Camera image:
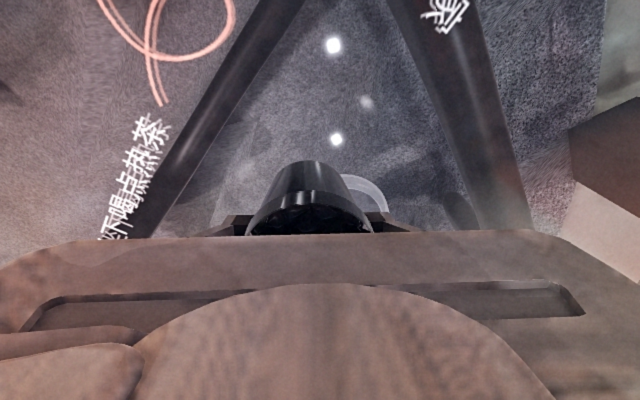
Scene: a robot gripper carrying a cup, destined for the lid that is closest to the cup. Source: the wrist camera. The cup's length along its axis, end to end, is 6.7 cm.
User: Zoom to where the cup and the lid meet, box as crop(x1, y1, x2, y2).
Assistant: crop(110, 30, 410, 330)
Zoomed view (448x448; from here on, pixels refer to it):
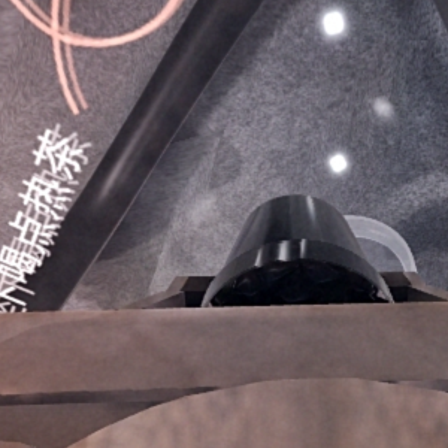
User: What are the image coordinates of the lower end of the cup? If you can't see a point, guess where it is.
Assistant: (295, 246)
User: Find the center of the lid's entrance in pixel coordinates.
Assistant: (347, 291)
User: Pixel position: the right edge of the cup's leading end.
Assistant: (352, 240)
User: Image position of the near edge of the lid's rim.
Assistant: (343, 236)
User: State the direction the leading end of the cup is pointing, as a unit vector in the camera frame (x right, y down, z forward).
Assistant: [-0.05, -0.49, 0.87]
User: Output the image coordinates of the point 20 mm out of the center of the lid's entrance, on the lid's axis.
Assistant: (351, 317)
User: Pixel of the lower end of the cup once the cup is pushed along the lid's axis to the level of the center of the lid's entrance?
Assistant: (295, 242)
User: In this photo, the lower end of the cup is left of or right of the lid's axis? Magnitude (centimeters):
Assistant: left, 2.18 cm
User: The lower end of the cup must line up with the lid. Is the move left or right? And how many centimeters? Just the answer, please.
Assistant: right, 2.18 cm
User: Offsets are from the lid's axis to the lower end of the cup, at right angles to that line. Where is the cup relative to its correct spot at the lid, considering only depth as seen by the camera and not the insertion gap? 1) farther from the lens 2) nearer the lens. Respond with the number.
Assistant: 2
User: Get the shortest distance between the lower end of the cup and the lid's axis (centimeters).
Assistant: 3.67 cm
